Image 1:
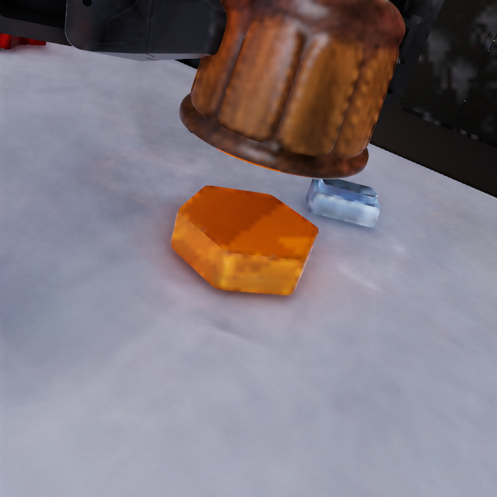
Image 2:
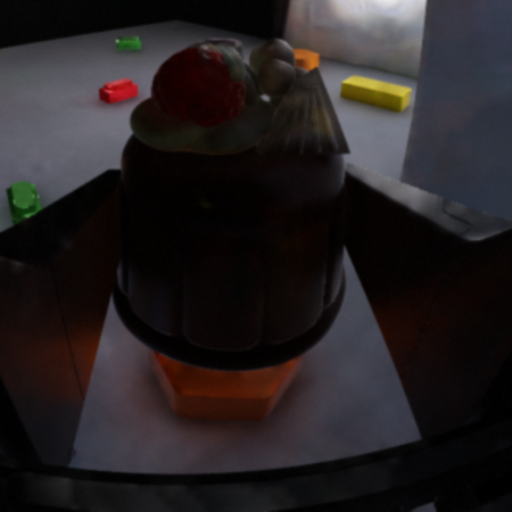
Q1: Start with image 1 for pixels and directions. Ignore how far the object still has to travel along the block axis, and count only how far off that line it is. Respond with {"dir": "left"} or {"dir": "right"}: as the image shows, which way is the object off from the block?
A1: {"dir": "left"}

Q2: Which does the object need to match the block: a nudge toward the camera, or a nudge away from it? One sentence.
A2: It needs a nudge toward the camera.

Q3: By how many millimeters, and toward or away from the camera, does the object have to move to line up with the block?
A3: 3.5 mm toward the camera.

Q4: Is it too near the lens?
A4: No
